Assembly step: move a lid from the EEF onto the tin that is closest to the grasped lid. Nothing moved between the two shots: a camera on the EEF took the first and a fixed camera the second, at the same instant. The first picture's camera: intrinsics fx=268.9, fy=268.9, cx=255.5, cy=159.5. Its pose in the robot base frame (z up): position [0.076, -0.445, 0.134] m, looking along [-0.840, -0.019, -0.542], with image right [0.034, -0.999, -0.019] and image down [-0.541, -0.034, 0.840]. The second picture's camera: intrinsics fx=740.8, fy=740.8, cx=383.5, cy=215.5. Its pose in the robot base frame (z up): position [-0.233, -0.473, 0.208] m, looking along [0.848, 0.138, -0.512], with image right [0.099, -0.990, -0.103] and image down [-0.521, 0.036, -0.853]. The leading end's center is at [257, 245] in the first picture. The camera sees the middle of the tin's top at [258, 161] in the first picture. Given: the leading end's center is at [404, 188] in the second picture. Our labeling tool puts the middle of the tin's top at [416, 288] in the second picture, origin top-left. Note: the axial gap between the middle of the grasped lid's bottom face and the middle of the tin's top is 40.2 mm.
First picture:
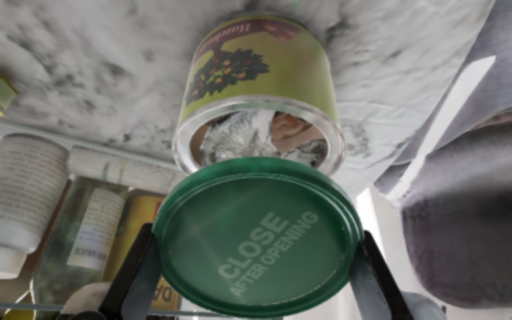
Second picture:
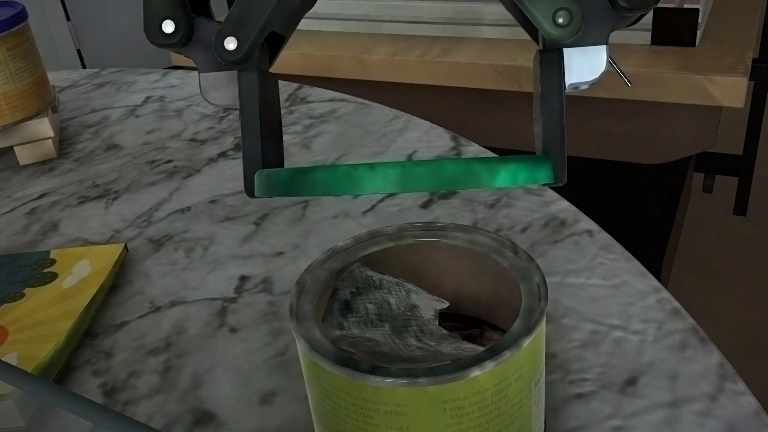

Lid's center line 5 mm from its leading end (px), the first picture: [257, 254]
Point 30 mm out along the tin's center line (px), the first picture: [257, 219]
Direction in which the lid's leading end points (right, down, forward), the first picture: [0.00, -0.50, 0.87]
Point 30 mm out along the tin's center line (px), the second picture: [408, 210]
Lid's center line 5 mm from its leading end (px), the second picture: [403, 171]
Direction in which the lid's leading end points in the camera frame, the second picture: [0.05, 1.00, 0.06]
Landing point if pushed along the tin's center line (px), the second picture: [415, 296]
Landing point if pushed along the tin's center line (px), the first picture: [258, 165]

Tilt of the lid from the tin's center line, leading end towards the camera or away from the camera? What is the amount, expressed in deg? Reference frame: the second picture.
27 degrees towards

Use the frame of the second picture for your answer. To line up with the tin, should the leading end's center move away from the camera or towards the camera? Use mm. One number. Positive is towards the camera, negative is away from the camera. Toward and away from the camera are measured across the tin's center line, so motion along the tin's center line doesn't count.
-3.9

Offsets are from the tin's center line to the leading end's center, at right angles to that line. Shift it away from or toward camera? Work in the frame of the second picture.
Away
